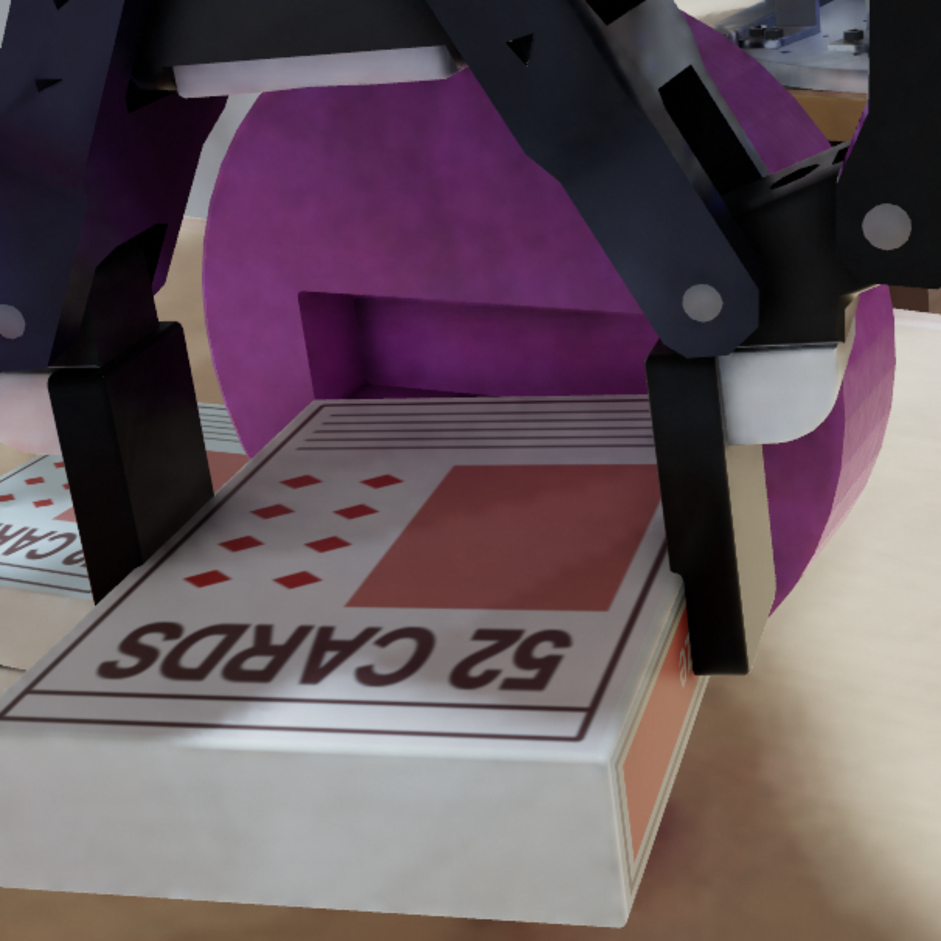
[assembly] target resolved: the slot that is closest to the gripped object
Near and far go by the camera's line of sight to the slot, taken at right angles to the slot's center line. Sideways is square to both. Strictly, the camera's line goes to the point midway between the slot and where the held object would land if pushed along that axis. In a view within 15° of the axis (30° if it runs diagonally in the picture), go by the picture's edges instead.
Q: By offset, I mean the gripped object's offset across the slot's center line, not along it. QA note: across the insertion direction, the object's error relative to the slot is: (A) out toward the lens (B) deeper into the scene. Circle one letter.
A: A
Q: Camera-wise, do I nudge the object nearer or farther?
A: farther
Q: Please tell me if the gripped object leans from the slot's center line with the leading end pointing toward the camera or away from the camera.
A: Away
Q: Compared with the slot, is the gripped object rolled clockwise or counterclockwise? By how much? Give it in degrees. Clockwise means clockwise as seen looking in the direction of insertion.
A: Counterclockwise, 1 deg
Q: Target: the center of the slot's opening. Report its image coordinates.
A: (494, 370)
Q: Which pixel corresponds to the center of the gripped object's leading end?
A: (534, 454)
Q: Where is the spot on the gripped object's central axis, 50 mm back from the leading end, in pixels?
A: (419, 624)
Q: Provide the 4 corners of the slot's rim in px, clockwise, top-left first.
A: (296, 290), (699, 317), (710, 457), (317, 415)
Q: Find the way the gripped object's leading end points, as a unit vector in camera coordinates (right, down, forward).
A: [0.23, -0.35, 0.91]
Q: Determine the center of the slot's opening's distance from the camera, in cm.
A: 25.3 cm
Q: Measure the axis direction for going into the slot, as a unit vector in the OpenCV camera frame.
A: [0.44, -0.36, 0.82]
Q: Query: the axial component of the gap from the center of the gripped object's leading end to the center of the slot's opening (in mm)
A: 11 mm
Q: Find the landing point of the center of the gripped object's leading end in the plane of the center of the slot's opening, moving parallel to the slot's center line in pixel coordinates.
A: (569, 425)
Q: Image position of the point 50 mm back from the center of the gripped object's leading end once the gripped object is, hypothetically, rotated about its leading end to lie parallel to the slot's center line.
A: (333, 622)
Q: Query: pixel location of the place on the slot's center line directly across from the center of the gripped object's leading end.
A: (456, 397)
